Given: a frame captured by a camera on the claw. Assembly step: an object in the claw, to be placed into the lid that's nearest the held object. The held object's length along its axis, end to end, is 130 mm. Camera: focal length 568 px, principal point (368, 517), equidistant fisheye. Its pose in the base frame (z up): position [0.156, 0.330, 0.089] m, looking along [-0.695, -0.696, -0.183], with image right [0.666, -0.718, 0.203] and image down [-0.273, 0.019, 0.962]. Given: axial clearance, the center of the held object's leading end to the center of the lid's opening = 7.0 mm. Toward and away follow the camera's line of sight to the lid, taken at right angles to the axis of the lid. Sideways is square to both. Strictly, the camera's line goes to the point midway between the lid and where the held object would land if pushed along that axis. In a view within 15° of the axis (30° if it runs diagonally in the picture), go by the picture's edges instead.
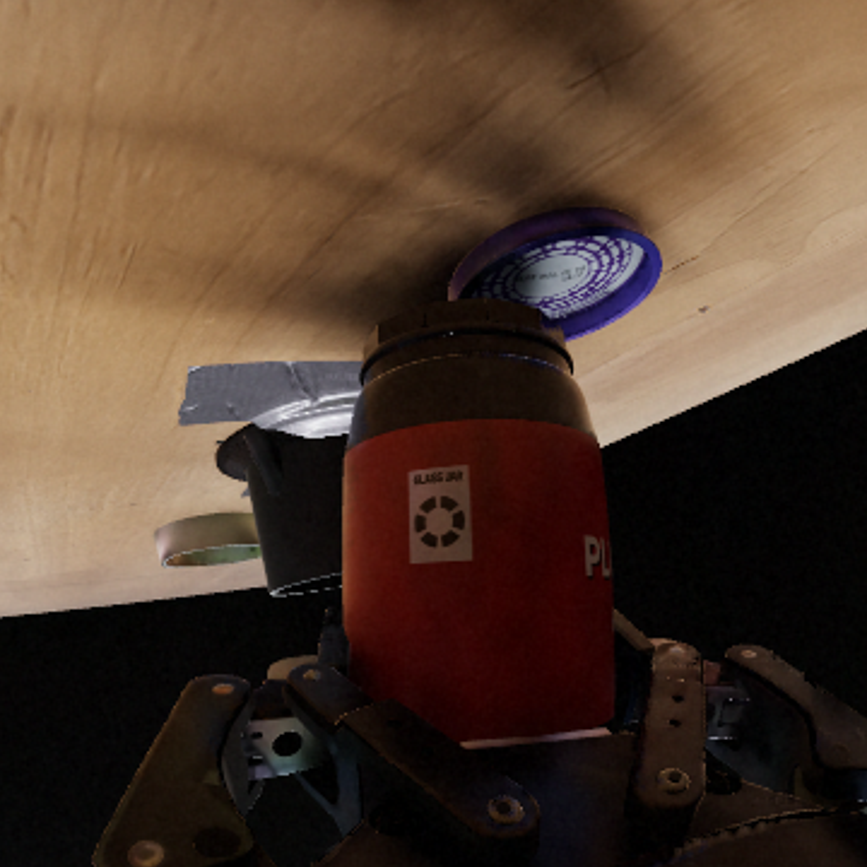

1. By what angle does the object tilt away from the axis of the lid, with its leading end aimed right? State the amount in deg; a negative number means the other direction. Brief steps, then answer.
Leading end at (464, 346)
50 mm back along its center line: (474, 513)
If it were straight, that would be at (509, 509)
The difference has a component of 33.0 px left
At about 3.61 px/mm, that's 33.0 / 3.61 = 9.1 mm
Its rear end leans asin(9.1 / 50) = 10° that way, so its leading end points right
=> +10

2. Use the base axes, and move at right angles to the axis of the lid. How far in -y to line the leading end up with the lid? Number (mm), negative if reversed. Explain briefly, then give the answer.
Move right ≈ 32.3 mm, along [0.91, -0.42, 0.00]
Move away from the camera ≈ 1.6 mm, along [-0.42, -0.91, 0.00]
y: 32.3 × -0.42 + 1.6 × -0.91 = -15.0 mm
=> +15.0

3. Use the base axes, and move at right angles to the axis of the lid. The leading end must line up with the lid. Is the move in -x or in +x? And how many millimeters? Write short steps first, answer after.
Move right ≈ 32.3 mm, along [0.91, -0.42, 0.00]
Move away from the camera ≈ 1.6 mm, along [-0.42, -0.91, 0.00]
x: 32.3 × 0.91 + 1.6 × -0.42 = 28.7 mm
=> +x, 28.7 mm

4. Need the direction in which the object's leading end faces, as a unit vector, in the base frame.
[0.14, -0.12, -0.98]

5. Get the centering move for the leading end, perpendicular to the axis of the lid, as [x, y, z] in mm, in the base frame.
[28.6, -15.0, 0.0]

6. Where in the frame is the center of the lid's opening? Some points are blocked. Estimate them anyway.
(559, 296)

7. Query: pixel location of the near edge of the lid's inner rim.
(551, 243)

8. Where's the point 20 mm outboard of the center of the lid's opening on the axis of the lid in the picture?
(582, 355)

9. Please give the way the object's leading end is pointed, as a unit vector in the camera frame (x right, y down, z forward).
[-0.01, -0.99, 0.17]

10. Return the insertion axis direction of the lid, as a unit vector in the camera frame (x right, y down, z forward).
[-0.20, -0.96, 0.18]

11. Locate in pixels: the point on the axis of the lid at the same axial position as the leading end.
(567, 316)

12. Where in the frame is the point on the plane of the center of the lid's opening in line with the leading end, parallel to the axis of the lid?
(457, 326)
